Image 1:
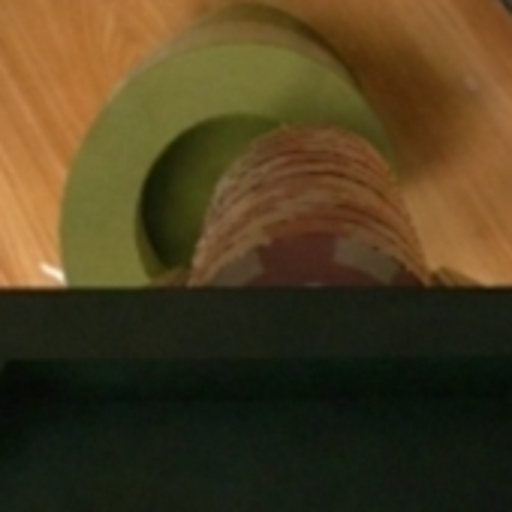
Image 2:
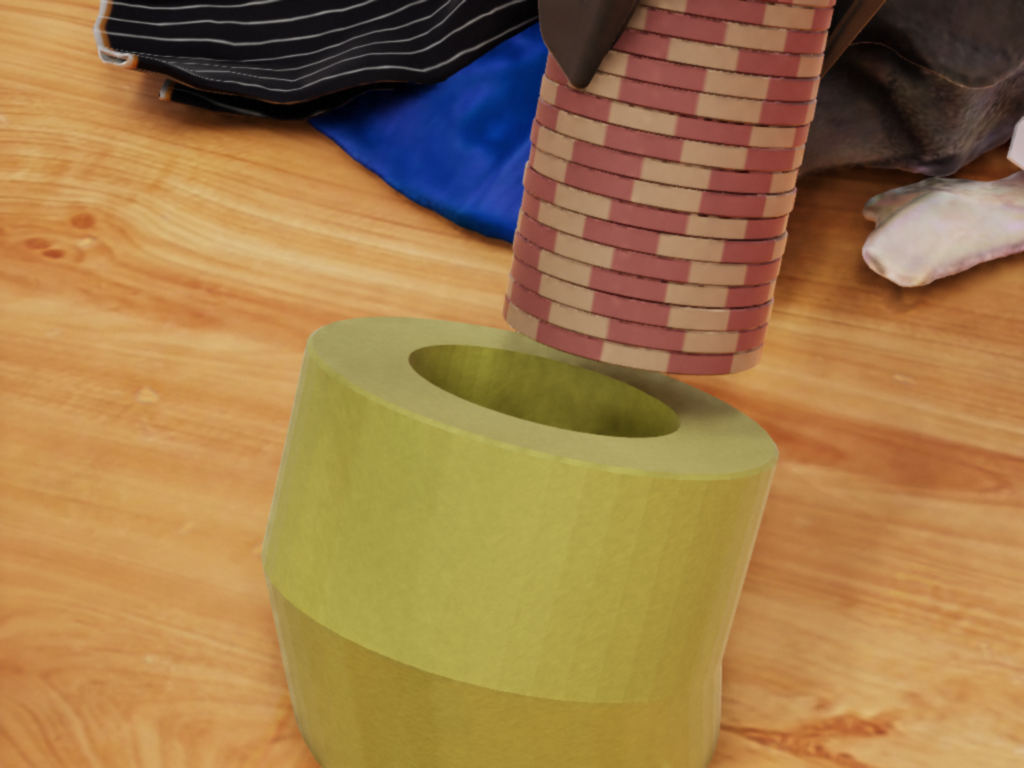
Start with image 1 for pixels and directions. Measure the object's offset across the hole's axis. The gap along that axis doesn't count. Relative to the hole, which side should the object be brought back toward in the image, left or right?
Left

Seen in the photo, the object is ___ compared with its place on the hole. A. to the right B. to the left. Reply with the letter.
A

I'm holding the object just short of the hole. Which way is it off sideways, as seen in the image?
Right.

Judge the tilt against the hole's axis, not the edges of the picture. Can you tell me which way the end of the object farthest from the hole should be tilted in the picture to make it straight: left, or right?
Right

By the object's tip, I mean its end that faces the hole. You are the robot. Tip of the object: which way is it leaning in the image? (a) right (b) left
a

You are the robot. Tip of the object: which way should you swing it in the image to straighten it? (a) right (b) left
b
